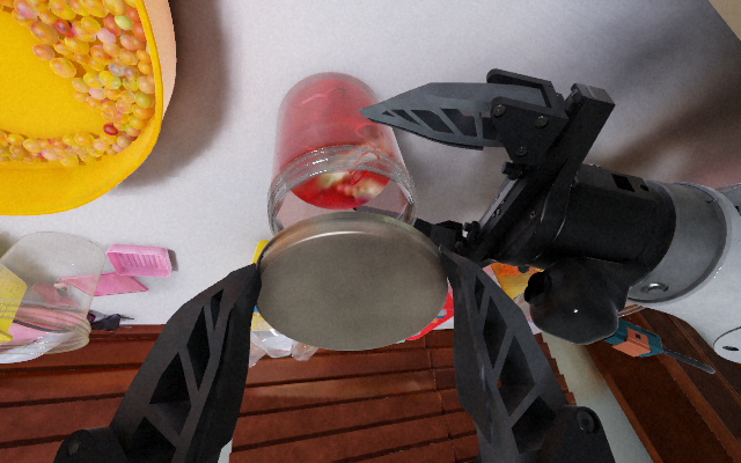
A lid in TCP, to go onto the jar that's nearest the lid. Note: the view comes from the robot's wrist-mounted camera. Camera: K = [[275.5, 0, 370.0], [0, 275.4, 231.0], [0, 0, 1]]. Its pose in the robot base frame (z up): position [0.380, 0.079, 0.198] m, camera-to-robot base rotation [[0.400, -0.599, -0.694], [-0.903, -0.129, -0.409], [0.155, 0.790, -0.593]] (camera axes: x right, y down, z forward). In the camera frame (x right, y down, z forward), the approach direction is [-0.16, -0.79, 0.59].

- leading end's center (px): [352, 286]
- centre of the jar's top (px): [346, 225]
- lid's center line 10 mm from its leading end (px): [351, 304]
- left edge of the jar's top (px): [271, 234]
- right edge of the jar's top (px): [418, 216]
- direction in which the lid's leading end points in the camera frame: [-0.05, -0.64, 0.77]
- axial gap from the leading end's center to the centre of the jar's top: 40 mm
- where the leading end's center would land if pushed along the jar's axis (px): [343, 220]
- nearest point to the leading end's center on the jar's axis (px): [355, 290]
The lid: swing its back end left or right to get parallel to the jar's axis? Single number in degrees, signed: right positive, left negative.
6.0
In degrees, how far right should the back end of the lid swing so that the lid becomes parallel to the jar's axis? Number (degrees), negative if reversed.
6.0
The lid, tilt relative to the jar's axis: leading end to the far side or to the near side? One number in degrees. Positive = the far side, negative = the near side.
13.4
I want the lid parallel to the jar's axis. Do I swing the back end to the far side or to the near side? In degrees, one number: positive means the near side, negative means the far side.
-13.4
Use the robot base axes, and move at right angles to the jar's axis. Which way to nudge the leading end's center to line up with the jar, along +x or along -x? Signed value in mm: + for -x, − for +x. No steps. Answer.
4
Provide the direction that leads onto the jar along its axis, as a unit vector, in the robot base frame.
[0.00, 0.00, -1.00]
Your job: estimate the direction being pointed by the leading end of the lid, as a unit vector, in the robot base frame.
[-0.17, -0.19, -0.97]
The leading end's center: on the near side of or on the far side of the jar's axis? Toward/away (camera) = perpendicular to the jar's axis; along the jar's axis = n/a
near side
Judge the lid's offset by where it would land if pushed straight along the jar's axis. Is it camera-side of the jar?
Yes.
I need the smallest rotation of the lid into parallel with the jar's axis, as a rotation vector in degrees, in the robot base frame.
[11, -10, 0]
